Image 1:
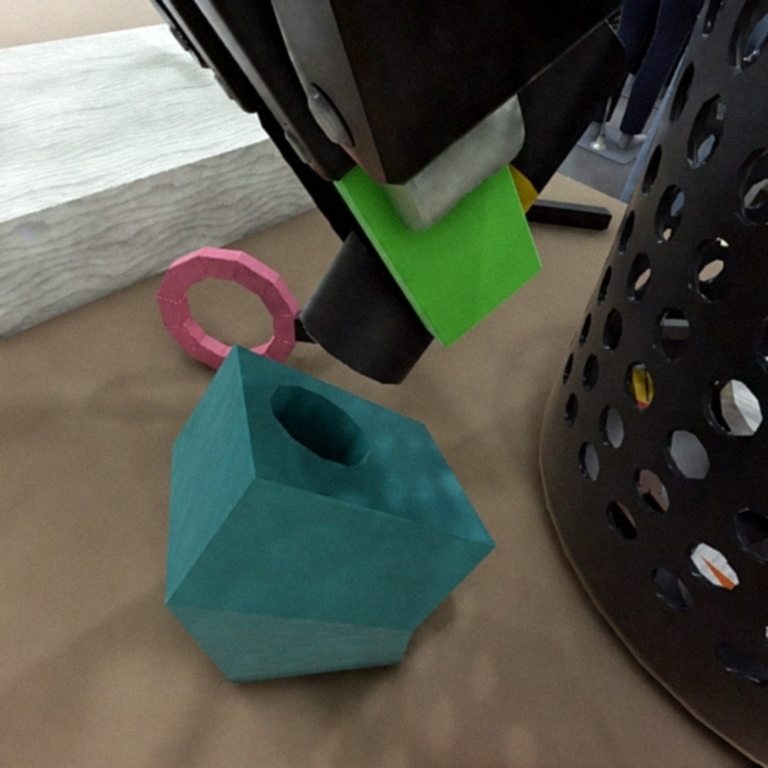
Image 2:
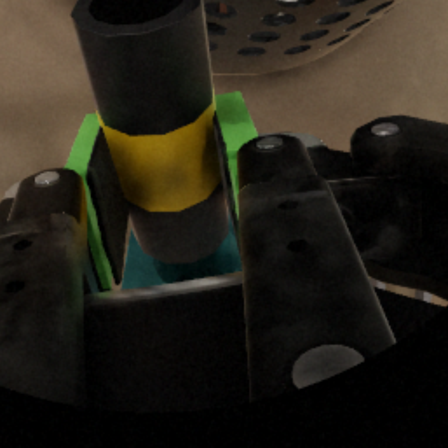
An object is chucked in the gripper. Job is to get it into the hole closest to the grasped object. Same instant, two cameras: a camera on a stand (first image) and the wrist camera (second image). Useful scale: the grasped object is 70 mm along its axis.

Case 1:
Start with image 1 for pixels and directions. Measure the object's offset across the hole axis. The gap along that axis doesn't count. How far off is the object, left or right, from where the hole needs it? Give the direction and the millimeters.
4 mm left

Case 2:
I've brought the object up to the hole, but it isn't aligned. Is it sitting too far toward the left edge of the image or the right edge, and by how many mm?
The left edge, 4 mm
